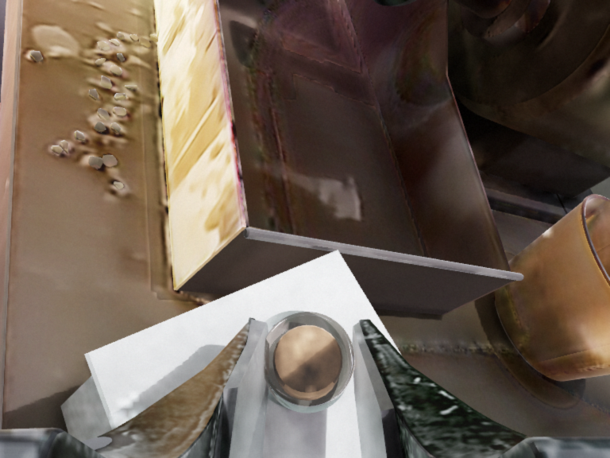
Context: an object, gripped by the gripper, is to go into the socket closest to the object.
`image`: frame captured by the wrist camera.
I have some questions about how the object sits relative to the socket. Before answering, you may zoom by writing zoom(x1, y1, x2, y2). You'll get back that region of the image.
zoom(200, 228, 430, 458)
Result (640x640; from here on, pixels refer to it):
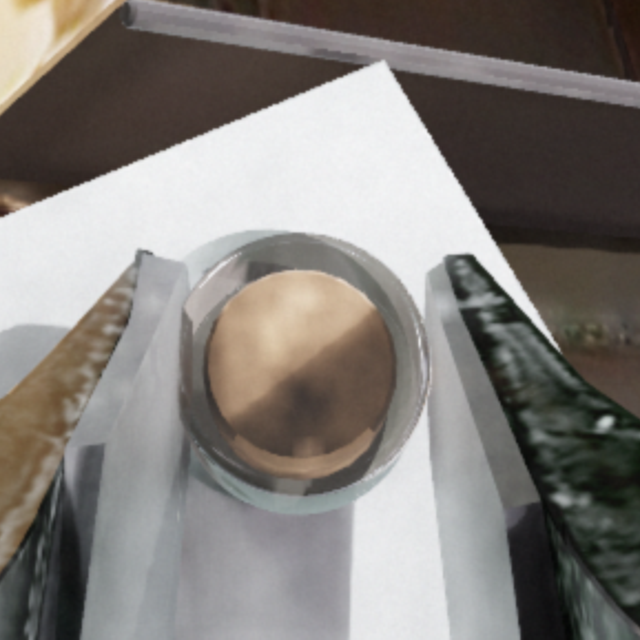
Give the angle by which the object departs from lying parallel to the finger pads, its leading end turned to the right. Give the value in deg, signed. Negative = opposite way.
-1
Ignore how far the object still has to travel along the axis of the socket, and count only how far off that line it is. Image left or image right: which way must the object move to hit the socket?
Image left
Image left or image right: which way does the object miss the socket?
Image right
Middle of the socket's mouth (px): (275, 361)
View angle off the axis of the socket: 20°
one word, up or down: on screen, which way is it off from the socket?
down
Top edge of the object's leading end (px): (298, 272)
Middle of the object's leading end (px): (298, 389)
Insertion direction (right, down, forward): [-0.19, 0.50, 0.85]
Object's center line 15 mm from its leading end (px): (300, 361)
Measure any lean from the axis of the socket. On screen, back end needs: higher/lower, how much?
Higher, 6°
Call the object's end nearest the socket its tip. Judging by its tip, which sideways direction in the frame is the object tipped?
Right
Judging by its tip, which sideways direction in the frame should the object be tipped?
Left
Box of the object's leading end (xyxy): [179, 272, 417, 515]
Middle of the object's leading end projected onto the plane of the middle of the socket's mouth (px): (291, 399)
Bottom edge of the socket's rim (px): (274, 506)
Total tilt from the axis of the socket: 12°
